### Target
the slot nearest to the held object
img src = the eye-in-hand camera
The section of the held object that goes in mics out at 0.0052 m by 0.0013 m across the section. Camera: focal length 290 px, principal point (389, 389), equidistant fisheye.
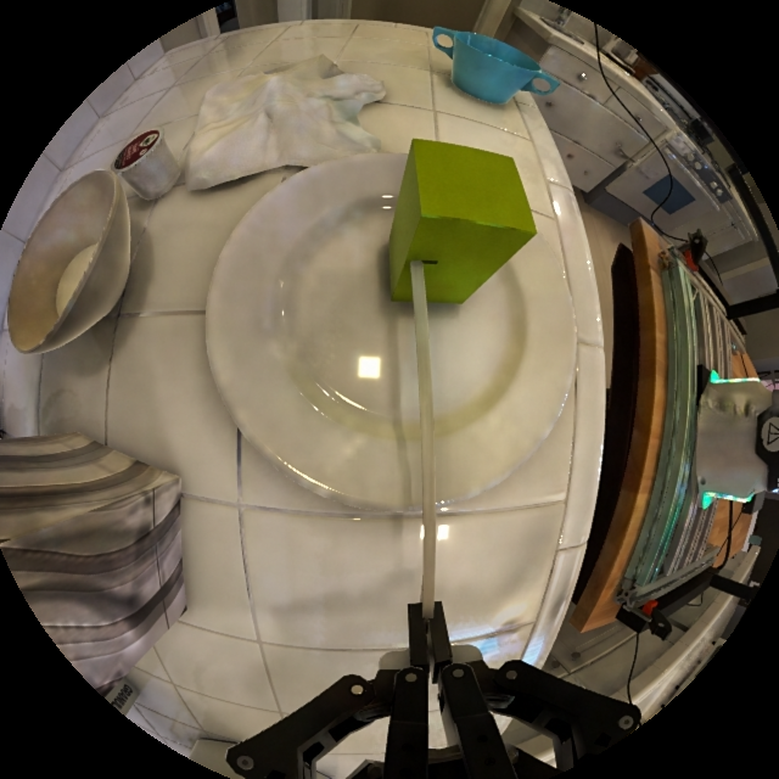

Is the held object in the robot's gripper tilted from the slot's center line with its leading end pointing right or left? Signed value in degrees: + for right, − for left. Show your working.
Leading end at (416, 261)
50 mm back along its center line: (424, 391)
If it were straight, that would be at (423, 391)
The difference has a component of 1.0 px right
At about 2.85 px/mm, that's 1.0 / 2.85 = 0.4 mm
Its rear end leans asin(0.4 / 50) = 0° that way
Answer: 0

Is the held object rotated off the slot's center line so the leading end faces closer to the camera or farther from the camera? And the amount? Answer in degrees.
closer, 1°

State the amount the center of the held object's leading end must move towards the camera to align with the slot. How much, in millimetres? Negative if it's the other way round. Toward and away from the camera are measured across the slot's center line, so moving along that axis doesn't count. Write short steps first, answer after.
Leading end at (416, 261), slot at (429, 262)
Gap along the axis ≈ 1.3 mm
Pushed straight in, it lands at (416, 258)
Its miss has a component of 4.3 px closer to the camera
Scale that way ≈ 1.18 px/mm
Offset = 4.3 / 1.18 = 3.6 mm
Answer: -3.6

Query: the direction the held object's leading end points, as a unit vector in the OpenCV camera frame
[-0.04, -1.00, 0.04]

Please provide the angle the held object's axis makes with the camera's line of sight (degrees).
63°

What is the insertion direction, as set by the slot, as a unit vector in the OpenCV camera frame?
[-0.03, -1.00, 0.05]
